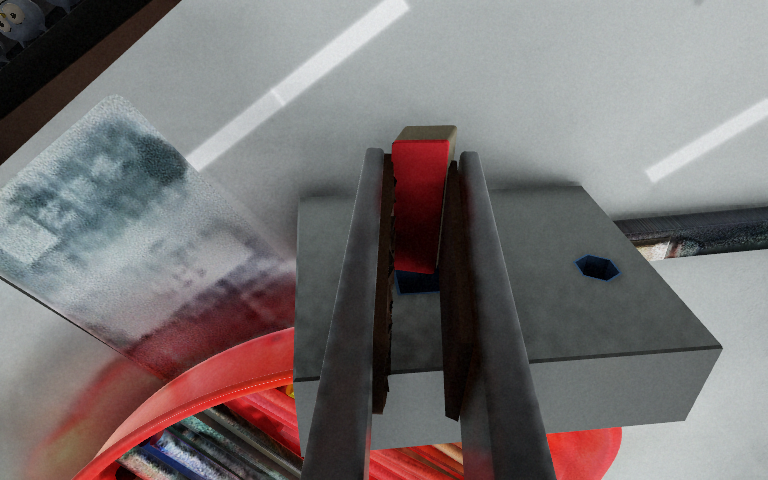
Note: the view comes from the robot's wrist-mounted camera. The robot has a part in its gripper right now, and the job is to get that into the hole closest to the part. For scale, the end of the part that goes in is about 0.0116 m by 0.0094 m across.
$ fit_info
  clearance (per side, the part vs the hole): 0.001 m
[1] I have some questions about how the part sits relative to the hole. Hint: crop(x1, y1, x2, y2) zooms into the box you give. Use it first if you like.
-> crop(270, 100, 550, 380)
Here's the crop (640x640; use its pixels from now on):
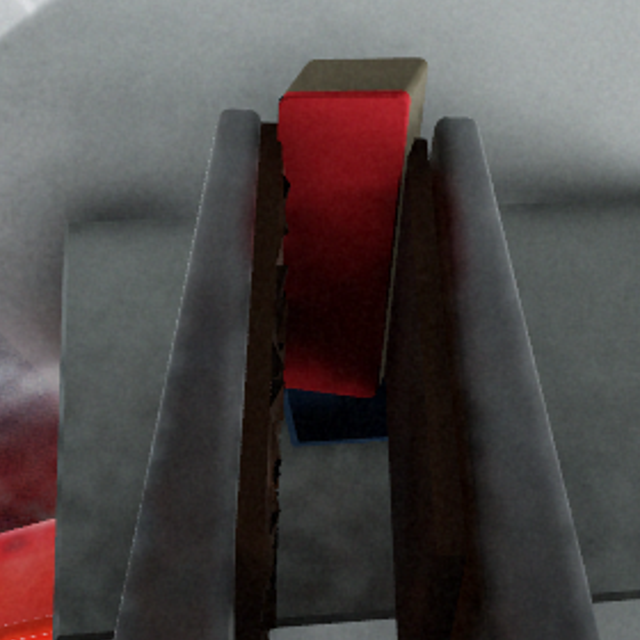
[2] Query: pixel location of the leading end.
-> (333, 371)
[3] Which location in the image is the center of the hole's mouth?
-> (350, 406)
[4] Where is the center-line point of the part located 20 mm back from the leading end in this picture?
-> (343, 205)
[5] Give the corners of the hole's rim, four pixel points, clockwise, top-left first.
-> (284, 379), (398, 373), (420, 435), (298, 442)
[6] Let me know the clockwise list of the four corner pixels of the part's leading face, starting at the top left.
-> (295, 337), (394, 356), (374, 407), (270, 386)
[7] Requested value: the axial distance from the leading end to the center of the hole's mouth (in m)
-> 0.009
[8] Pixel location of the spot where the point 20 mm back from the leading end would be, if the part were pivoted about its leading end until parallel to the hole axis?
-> (344, 206)
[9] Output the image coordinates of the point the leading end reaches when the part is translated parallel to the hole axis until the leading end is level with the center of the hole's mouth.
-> (329, 434)
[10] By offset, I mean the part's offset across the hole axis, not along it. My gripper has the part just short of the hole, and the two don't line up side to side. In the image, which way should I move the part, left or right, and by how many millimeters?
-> Right, 2 mm
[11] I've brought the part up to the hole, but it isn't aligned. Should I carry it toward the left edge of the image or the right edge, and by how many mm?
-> The right edge, 2 mm
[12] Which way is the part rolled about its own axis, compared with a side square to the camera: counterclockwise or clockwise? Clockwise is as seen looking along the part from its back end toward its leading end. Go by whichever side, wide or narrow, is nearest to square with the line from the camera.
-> clockwise
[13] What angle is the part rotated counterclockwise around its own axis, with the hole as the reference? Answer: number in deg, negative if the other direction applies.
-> -24
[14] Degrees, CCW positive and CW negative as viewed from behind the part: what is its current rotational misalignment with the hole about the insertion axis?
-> -24°
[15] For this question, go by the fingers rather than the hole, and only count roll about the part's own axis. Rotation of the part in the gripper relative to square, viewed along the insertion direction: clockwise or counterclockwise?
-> Clockwise
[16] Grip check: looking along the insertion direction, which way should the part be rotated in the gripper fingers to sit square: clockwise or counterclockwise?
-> Counterclockwise
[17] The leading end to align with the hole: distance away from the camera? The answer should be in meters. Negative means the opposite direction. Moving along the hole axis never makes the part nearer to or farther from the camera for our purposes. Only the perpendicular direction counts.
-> +0.005
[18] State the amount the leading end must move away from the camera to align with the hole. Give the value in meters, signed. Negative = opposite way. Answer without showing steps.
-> +0.005
